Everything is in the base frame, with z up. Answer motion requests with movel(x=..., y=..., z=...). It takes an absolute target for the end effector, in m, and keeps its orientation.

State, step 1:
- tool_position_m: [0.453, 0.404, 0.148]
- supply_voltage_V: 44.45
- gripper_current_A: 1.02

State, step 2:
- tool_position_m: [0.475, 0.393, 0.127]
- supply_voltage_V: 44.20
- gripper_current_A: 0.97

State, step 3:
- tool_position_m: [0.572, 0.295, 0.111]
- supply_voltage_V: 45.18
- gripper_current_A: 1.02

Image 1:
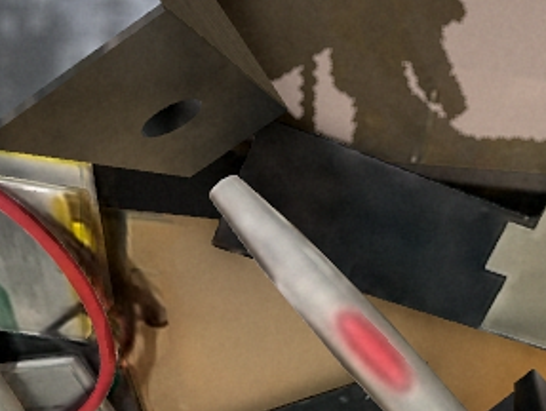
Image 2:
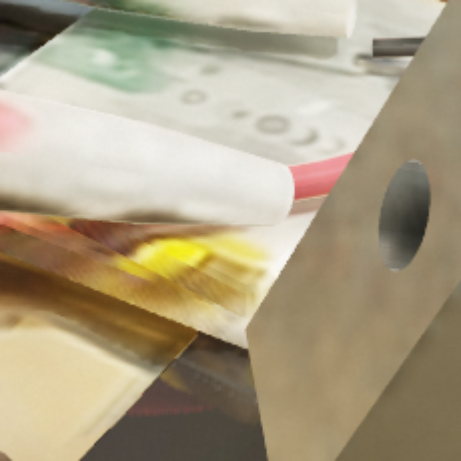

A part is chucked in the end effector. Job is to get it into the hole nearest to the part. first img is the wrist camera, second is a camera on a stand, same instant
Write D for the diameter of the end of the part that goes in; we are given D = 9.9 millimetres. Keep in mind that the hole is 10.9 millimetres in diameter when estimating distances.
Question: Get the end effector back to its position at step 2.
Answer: movel(x=0.475, y=0.393, z=0.127)
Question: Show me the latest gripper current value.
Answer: 1.02 A
